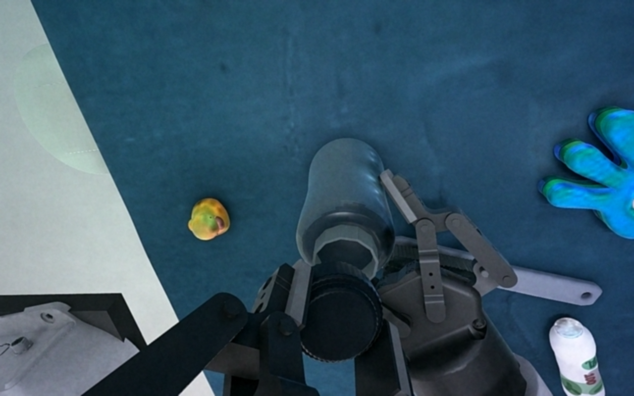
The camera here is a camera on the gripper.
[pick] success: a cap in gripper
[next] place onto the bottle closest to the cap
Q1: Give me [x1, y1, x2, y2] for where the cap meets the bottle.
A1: [220, 170, 430, 380]
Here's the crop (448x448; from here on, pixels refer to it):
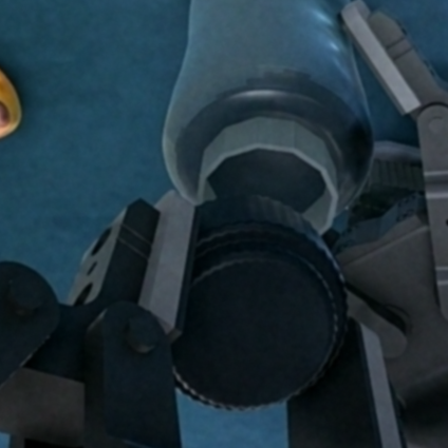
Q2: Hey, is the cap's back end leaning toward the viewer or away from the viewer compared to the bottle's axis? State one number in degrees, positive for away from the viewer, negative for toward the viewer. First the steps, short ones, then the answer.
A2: Leading end at [237, 282]
20 mm back along its center line: [250, 333]
If it were straight, that would be at [232, 359]
The difference has a component of 21.7 px toward the viewer
At about 3.6 px/mm, that's 21.7 / 3.6 = 6.0 mm
Its back end leans asin(6.0 / 20) = 17° that way, so its leading end points away from the viewer
=> -17
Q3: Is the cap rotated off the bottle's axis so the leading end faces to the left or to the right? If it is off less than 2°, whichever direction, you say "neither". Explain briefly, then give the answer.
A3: Leading end at [237, 282]
20 mm back along its center line: [250, 333]
If it were straight, that would be at [232, 359]
The difference has a component of 16.8 px to the right
At about 5.2 px/mm, that's 16.8 / 5.2 = 3.2 mm
Its back end leans asin(3.2 / 20) = 9° that way, so its leading end points to the left
=> left
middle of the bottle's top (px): [265, 201]
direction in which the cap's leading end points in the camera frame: [-0.08, -0.18, 0.98]
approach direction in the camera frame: [0.09, -0.47, 0.88]
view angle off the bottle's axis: 39°
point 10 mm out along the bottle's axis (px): [264, 228]
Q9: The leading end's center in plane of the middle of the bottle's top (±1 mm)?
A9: no
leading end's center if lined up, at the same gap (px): [262, 285]
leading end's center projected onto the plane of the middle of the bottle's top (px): [244, 199]
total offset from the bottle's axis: 5.5 mm
